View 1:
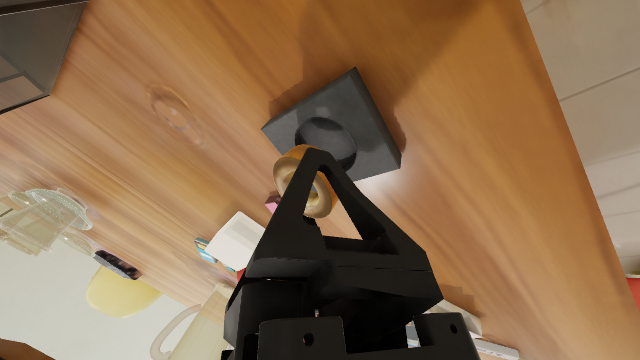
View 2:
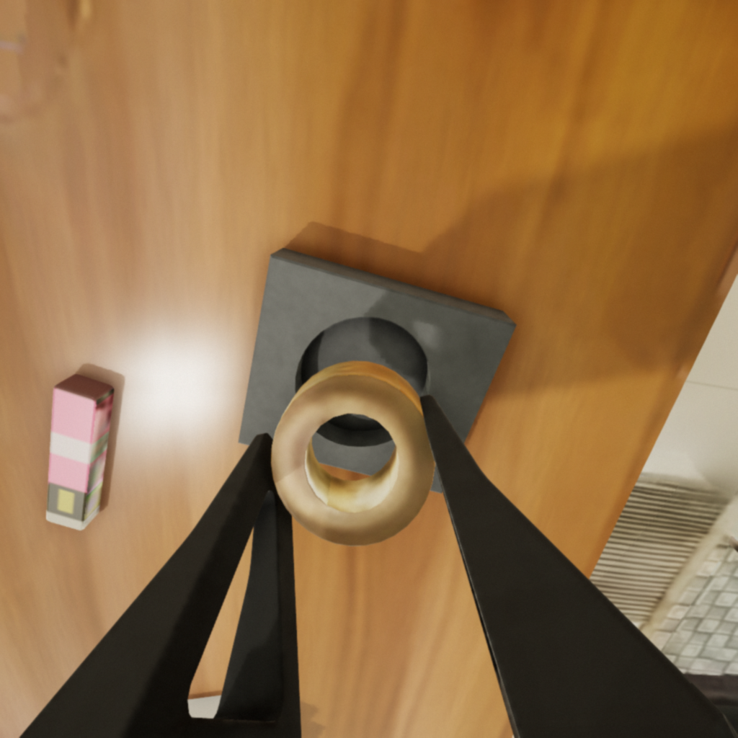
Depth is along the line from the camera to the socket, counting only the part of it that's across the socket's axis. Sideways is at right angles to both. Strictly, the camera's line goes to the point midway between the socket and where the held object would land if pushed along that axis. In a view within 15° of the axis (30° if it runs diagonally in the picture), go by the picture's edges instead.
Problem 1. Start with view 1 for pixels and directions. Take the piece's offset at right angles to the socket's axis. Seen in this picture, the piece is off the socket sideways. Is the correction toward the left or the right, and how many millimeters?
Toward the left, 2 mm
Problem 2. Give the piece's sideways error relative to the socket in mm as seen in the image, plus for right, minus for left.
+2 mm
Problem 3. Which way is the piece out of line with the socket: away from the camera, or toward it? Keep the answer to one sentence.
It is out of line away from the camera.
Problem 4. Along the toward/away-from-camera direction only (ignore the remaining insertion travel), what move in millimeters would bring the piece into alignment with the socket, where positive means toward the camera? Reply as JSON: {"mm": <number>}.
{"mm": 2}
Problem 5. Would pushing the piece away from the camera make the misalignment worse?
Yes
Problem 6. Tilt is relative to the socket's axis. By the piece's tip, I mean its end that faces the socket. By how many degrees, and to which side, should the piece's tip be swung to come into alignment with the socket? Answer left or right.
12 degrees, left
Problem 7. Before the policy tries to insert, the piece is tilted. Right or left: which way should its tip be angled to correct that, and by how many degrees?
Left, 12 degrees
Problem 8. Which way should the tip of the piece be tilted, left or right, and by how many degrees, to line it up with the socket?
Left, 12 degrees
